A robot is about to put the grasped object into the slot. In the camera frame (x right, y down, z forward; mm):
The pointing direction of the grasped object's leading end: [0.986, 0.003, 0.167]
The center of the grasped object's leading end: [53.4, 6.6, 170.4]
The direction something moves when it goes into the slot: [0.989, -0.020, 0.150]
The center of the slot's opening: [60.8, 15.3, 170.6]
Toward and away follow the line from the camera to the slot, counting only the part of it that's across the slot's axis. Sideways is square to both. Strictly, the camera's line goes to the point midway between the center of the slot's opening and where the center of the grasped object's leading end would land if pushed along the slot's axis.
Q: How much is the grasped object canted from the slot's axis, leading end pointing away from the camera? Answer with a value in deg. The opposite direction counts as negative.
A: 1
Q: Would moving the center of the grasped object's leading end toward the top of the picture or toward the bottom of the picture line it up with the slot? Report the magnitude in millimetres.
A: 8.9 mm down
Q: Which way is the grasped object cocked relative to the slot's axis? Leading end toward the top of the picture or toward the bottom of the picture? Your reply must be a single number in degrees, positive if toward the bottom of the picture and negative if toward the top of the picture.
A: 1
